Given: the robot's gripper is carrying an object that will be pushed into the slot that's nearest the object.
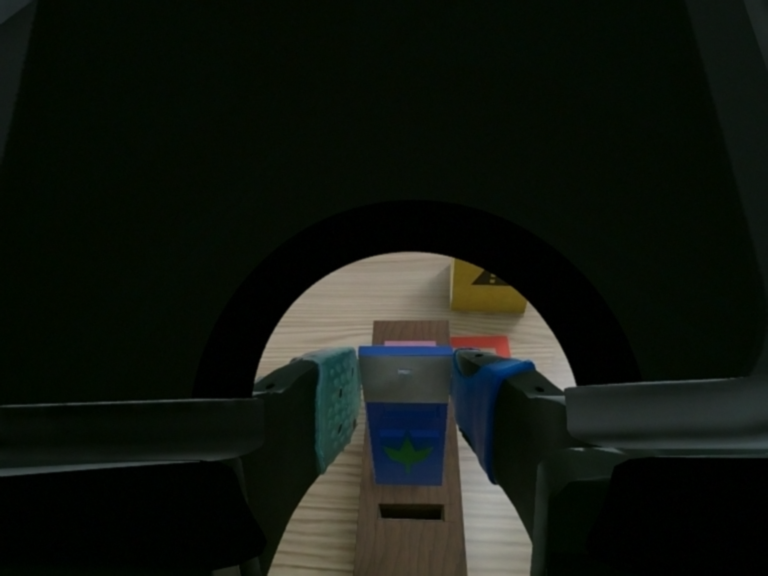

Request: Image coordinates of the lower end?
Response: (408,481)
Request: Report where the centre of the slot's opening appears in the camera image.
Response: (410,512)
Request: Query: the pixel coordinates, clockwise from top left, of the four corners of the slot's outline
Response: (377,503), (443,505), (443,521), (377,519)
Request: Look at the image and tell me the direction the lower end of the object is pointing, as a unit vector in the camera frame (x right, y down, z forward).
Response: [0.05, 0.76, 0.65]
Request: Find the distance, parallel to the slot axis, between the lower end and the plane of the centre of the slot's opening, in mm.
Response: 33 mm
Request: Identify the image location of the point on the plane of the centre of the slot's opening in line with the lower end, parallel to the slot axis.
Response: (410,509)
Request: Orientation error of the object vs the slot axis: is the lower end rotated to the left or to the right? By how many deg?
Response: left, 1 deg
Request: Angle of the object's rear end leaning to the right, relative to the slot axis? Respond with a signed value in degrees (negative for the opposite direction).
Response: +1
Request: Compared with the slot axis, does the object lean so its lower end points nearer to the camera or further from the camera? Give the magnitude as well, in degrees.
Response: nearer, 6 deg
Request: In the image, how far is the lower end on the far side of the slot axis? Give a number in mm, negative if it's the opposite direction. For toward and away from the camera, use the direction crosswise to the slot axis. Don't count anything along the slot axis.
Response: +1
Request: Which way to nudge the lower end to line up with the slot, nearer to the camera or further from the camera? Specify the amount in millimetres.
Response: nearer, 1 mm
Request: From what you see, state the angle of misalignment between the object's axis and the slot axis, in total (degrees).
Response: 6 deg
